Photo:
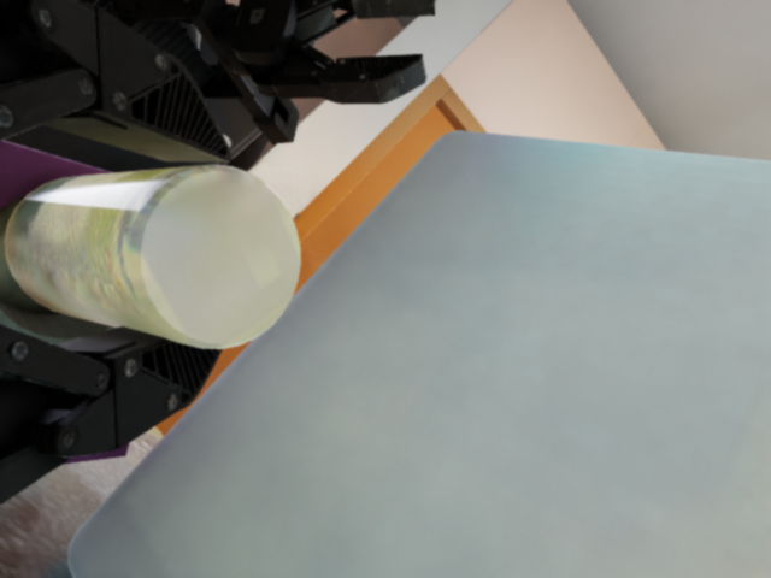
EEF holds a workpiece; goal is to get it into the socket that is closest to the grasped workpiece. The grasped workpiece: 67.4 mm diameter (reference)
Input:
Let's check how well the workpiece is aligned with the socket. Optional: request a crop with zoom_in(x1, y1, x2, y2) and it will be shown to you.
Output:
zoom_in(0, 70, 420, 490)
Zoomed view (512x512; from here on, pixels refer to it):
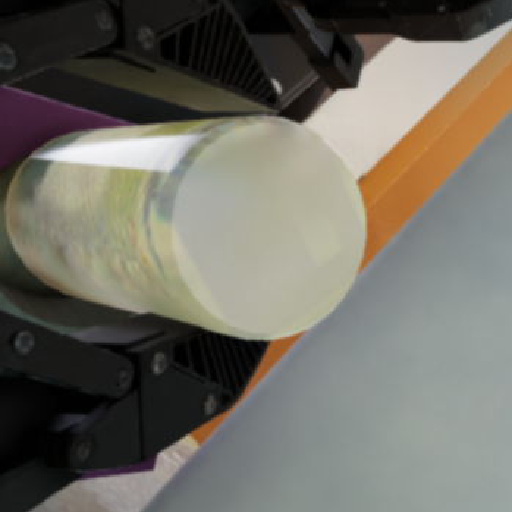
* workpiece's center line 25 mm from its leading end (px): (135,218)
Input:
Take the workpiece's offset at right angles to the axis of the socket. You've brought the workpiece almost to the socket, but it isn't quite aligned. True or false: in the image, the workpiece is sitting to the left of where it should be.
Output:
False
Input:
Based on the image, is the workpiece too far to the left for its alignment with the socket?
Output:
No
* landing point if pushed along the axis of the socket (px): (108,213)
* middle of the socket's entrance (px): (95,246)
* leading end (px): (113,217)
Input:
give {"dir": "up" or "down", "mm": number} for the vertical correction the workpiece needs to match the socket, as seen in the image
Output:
{"dir": "down", "mm": 12}
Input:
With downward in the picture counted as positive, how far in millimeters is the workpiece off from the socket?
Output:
-12 mm
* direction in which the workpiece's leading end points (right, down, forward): [-0.73, -0.08, 0.67]
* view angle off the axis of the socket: 21°
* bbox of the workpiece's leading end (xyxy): [5, 130, 200, 301]
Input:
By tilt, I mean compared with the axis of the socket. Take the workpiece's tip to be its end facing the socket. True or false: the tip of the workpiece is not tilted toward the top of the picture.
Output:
True
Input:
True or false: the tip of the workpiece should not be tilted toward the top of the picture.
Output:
False
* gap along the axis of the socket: 7 mm
